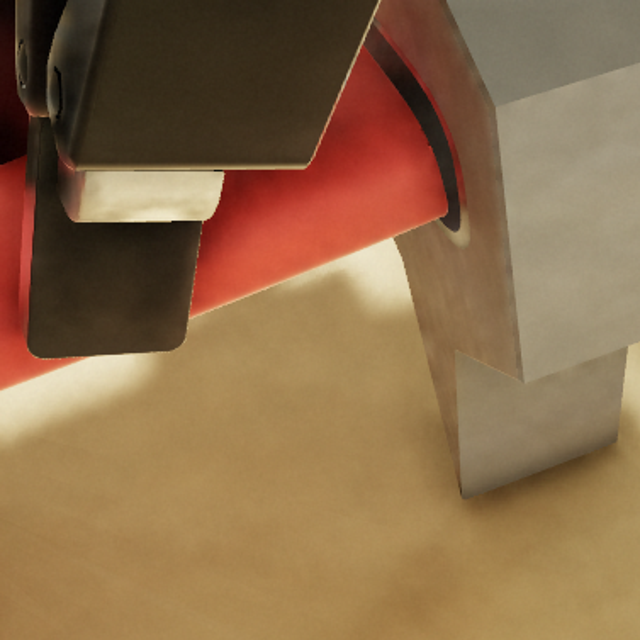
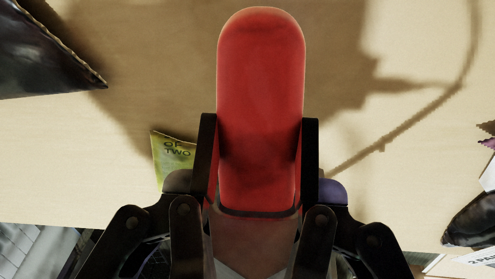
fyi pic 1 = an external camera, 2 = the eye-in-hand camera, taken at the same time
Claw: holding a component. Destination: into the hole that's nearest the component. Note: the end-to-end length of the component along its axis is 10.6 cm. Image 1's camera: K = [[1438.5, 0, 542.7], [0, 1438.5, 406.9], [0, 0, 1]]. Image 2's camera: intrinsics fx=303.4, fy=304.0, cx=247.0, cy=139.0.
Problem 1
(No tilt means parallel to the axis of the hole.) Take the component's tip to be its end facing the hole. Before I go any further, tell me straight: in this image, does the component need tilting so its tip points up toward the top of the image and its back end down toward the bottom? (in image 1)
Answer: No

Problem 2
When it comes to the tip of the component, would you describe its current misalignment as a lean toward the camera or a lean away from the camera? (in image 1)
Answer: Toward

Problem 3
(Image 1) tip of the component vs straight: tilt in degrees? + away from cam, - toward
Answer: -2°

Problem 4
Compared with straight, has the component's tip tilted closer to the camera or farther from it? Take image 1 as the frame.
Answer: Closer to the camera.
